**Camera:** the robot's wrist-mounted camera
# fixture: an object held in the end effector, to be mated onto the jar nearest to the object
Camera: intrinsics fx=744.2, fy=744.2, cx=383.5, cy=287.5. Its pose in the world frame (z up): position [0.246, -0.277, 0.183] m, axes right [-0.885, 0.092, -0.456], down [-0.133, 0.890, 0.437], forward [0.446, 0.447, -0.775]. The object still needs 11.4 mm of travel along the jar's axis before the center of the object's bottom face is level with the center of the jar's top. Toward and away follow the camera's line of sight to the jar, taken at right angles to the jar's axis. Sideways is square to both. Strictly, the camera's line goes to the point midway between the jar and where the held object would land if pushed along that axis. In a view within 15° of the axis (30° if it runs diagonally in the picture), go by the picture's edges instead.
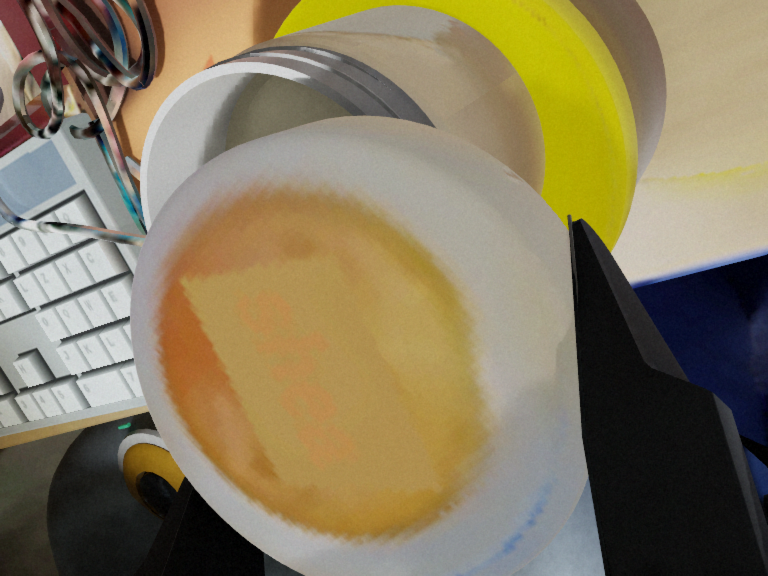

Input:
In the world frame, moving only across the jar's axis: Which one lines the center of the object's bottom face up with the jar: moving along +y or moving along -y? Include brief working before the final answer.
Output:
Move toward the bottom of the picture ≈ -23.1 mm, along [-0.65, 0.76, 0.00]
Move to the far side ≈ 12.8 mm, along [0.76, 0.65, 0.00]
y: -23.1 × 0.76 + 12.8 × 0.65 = -9.2 mm
=> -y
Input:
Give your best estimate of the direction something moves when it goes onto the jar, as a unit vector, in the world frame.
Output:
[0.00, 0.00, -1.00]
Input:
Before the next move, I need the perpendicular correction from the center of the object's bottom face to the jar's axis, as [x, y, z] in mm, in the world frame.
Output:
[24.8, -9.2, 0.0]
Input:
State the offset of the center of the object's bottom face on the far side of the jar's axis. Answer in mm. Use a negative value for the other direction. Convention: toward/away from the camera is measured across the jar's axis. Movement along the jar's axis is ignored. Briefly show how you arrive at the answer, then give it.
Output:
Leading end at (377, 345), jar at (277, 243)
Gap along the axis ≈ 11.4 mm
Pushed straight on, it lands at (410, 310)
Its miss has a component of 57.3 px to the near side
Scale that way ≈ 4.47 px/mm
Offset = 57.3 / 4.47 = 12.8 mm
=> -12.8
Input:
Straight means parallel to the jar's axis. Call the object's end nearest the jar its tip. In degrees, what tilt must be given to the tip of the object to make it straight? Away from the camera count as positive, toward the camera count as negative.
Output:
-8°
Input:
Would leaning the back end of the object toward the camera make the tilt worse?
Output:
Yes
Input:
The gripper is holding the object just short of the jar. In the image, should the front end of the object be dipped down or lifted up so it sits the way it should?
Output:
up
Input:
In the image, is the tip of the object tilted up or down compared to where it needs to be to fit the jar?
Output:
down
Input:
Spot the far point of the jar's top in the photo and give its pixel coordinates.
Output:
(196, 323)
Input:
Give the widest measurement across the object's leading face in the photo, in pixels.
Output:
458
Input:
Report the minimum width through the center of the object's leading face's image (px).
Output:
382
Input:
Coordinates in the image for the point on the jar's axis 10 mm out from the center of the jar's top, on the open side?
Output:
(242, 267)
